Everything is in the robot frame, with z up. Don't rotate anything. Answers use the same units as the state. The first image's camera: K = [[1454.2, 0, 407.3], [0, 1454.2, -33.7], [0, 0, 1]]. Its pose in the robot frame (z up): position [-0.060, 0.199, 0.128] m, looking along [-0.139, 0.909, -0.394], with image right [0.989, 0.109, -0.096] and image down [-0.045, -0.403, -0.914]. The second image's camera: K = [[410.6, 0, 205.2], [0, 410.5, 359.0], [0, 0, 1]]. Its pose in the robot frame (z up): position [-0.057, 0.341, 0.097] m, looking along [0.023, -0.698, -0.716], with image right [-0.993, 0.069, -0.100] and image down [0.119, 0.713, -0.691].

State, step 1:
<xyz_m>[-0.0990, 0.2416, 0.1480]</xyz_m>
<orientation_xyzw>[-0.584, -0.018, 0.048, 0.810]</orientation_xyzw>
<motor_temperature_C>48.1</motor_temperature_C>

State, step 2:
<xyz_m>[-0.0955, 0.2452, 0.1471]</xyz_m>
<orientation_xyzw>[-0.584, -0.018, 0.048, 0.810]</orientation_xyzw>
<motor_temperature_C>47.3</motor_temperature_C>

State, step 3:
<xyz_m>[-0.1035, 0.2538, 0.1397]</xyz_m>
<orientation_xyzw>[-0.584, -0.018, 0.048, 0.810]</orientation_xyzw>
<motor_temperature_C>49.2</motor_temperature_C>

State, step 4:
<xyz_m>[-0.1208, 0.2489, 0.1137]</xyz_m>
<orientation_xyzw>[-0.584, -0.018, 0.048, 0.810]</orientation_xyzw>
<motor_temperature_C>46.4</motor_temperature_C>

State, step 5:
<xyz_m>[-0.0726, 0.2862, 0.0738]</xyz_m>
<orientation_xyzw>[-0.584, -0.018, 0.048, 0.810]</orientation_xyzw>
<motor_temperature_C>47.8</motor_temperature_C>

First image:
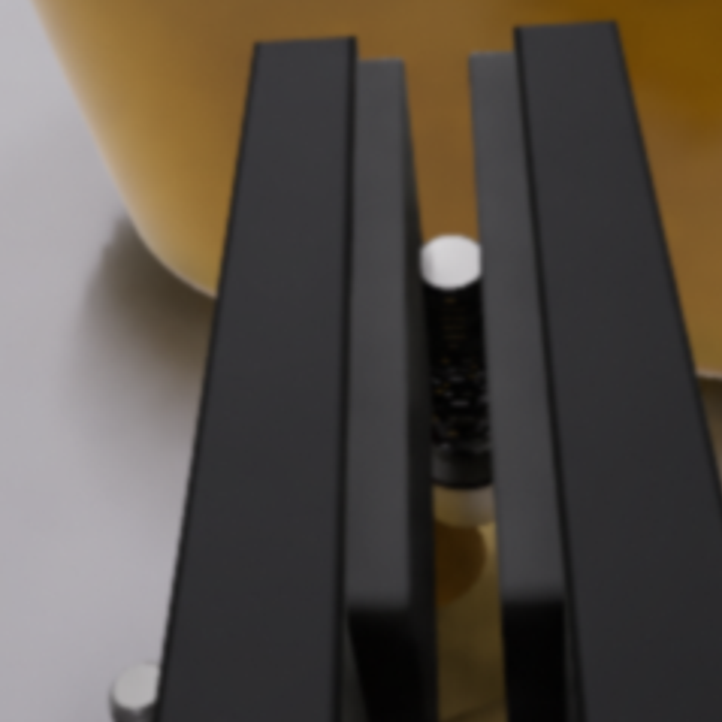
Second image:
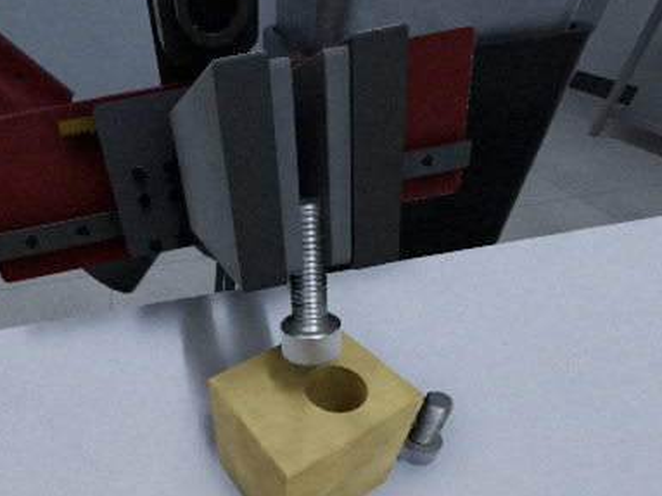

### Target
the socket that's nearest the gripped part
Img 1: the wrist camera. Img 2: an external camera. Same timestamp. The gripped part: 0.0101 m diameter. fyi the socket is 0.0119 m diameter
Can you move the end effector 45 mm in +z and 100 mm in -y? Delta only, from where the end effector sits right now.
[0.0000, -0.1000, 0.0450]
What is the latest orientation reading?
[-0.584, -0.018, 0.048, 0.810]
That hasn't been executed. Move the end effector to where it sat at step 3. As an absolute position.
[-0.1035, 0.2538, 0.1397]
